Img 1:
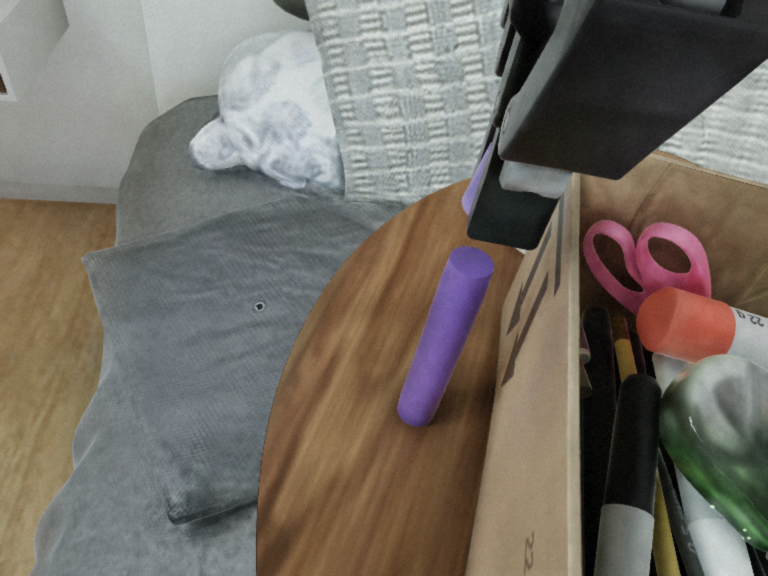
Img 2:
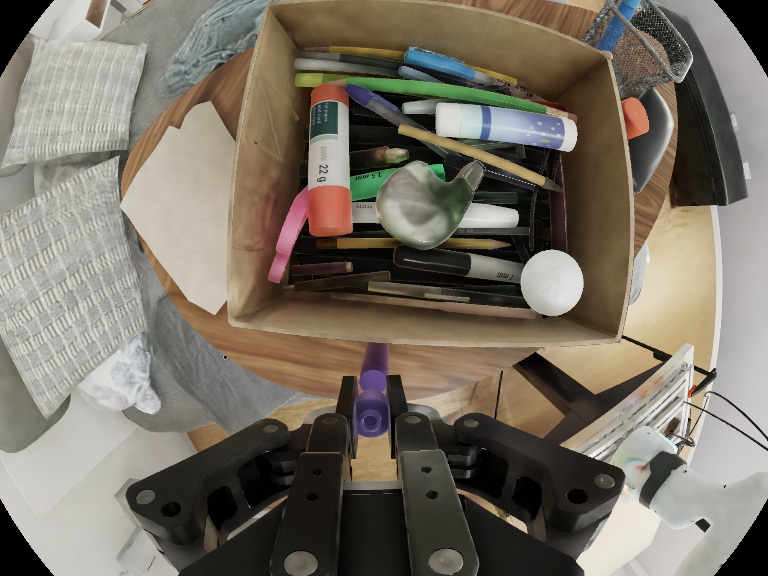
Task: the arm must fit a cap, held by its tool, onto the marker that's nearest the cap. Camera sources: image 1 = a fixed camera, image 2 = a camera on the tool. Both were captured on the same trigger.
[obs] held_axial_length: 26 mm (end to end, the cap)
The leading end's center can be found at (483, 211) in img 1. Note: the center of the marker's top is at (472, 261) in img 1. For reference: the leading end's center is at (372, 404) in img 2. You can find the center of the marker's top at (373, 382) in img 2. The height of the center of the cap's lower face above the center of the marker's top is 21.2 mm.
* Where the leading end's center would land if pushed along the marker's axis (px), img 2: (373, 386)
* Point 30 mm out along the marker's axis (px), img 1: (499, 190)
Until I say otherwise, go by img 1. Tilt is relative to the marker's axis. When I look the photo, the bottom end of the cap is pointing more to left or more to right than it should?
left
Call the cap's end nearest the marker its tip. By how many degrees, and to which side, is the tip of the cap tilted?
11° to the left
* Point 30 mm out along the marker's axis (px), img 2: (371, 408)
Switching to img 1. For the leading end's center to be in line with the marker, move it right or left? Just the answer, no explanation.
Right
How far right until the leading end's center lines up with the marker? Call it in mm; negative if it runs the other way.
2.4
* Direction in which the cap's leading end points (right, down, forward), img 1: [-0.36, 0.61, 0.70]
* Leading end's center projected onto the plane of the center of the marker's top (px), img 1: (465, 259)
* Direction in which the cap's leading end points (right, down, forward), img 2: [-0.02, 0.09, 1.00]
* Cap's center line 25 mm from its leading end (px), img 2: (371, 421)
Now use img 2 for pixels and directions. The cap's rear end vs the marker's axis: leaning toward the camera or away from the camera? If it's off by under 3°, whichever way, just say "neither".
Toward
